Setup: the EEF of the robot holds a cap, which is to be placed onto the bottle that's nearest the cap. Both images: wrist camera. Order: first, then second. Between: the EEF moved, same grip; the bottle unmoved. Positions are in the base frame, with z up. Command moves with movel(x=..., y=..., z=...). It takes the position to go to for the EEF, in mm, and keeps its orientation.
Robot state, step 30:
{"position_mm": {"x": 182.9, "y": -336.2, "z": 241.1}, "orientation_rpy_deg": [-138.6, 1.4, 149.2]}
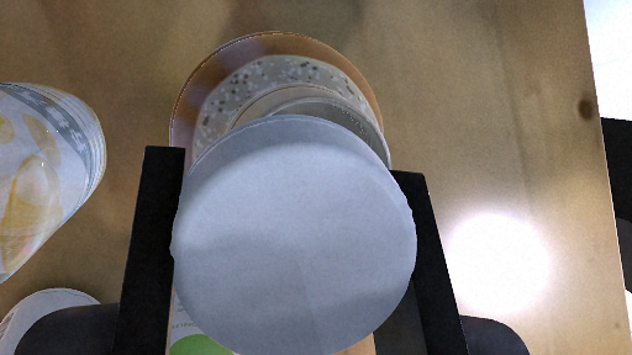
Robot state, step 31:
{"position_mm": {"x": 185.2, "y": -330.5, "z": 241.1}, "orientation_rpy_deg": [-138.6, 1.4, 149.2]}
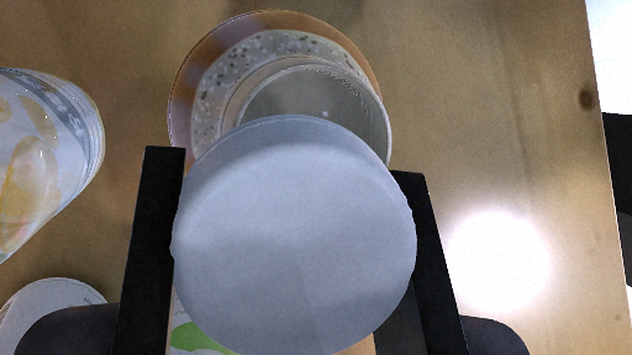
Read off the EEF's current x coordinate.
185.2 mm

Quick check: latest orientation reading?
[-138.6, 1.4, 149.2]

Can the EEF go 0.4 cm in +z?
movel(x=185.2, y=-330.5, z=245.1)
